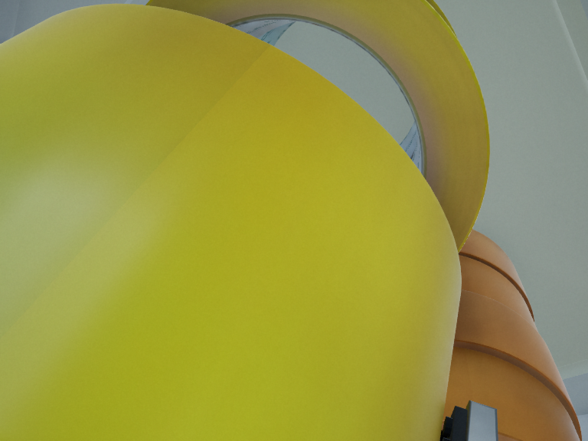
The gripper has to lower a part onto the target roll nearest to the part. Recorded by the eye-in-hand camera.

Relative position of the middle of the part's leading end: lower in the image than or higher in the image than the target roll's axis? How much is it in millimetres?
lower, 12.5 mm
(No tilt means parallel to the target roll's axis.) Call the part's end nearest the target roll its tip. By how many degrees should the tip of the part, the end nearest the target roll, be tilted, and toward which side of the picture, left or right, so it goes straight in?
9° to the left
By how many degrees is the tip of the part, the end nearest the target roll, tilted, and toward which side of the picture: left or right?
9° to the right
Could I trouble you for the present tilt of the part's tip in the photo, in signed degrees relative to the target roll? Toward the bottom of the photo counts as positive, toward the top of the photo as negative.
-21°
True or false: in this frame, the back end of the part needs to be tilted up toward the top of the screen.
True
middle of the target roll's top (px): (279, 169)
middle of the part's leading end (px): (212, 248)
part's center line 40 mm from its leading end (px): (118, 391)
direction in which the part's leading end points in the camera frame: [0.36, -0.68, 0.64]
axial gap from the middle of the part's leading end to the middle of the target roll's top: 30.8 mm
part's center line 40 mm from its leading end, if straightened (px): (125, 350)
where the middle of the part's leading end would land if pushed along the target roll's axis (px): (250, 204)
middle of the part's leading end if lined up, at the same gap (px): (246, 207)
